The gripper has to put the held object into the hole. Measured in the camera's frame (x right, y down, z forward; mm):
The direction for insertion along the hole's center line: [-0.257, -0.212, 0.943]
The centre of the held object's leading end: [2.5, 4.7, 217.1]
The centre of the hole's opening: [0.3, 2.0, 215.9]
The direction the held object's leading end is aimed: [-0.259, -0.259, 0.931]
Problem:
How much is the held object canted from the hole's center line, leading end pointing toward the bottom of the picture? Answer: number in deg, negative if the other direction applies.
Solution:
-3
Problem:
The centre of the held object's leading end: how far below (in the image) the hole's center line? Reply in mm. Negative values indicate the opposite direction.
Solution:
2.9
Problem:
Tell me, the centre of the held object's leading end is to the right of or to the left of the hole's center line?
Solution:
Right
